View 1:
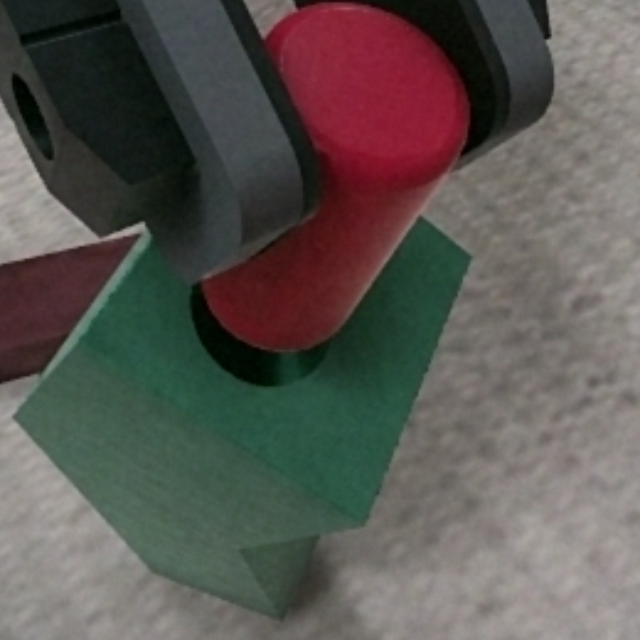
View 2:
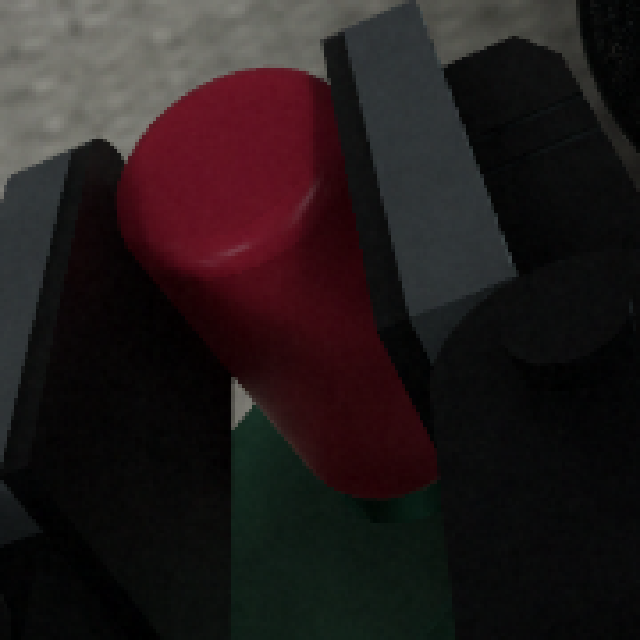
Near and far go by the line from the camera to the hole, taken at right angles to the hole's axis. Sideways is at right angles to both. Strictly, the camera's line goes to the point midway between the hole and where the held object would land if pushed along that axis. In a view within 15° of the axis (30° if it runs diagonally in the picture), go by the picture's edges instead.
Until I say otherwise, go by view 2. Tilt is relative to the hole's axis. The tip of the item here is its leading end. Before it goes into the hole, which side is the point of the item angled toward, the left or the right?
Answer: It's angled toward the left.

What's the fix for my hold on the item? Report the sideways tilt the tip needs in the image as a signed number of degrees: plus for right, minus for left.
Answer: 4.6°

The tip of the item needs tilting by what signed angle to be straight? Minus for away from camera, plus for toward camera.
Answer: +14.3°

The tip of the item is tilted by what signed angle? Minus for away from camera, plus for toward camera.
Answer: -14.3°

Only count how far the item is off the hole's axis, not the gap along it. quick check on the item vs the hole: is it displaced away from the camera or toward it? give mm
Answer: toward the camera, 1.6 mm
